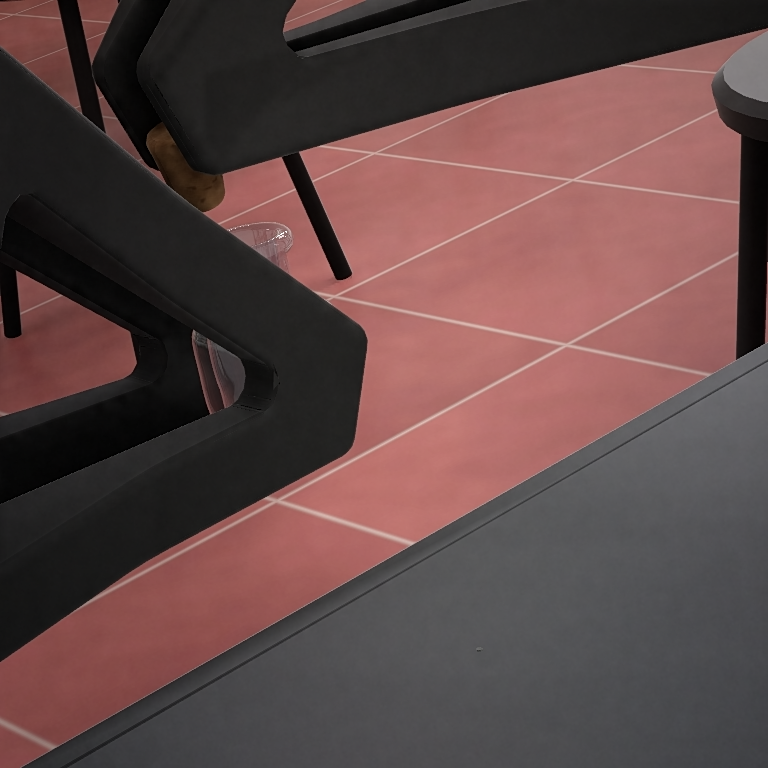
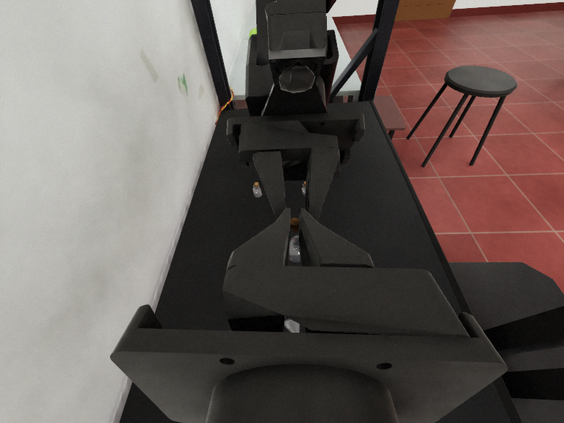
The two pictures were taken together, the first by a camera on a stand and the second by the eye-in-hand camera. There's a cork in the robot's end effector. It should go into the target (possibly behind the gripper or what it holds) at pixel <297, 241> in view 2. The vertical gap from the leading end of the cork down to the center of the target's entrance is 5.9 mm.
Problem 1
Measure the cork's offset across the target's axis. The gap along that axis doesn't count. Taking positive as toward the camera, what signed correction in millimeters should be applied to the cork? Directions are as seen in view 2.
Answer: +5 mm
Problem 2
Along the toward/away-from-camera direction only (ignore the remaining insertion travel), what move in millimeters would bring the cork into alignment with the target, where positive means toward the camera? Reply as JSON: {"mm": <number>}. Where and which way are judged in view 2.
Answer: {"mm": 5}
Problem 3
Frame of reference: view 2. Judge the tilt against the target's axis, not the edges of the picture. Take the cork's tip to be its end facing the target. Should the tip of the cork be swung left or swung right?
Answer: It should be swung left.
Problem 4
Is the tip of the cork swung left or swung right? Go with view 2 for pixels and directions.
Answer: It's swung right.
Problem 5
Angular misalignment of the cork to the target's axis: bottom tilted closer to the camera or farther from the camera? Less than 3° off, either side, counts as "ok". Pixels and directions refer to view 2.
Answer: closer
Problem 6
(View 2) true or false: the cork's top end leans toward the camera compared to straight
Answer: false
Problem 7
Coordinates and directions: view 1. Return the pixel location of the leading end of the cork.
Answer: (202, 205)
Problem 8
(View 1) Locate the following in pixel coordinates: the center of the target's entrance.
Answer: (245, 237)
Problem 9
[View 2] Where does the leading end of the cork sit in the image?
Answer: (296, 230)
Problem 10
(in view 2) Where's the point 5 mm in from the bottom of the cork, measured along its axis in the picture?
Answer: (295, 225)
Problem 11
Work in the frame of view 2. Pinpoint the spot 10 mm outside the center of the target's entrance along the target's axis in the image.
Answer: (297, 233)
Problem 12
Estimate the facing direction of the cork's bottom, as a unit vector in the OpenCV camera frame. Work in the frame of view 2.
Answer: [0.18, 0.69, 0.70]
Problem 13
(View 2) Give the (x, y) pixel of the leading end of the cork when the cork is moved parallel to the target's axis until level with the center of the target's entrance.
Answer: (296, 234)
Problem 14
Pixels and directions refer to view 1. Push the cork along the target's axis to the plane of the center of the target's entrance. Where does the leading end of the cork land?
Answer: (215, 255)
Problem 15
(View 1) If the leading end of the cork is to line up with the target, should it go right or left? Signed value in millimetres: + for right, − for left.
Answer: 4
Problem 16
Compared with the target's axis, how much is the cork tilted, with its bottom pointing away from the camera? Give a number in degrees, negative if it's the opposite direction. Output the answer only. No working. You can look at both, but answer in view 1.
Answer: 10
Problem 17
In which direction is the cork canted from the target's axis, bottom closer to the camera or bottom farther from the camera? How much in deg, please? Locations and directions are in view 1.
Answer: 10° farther
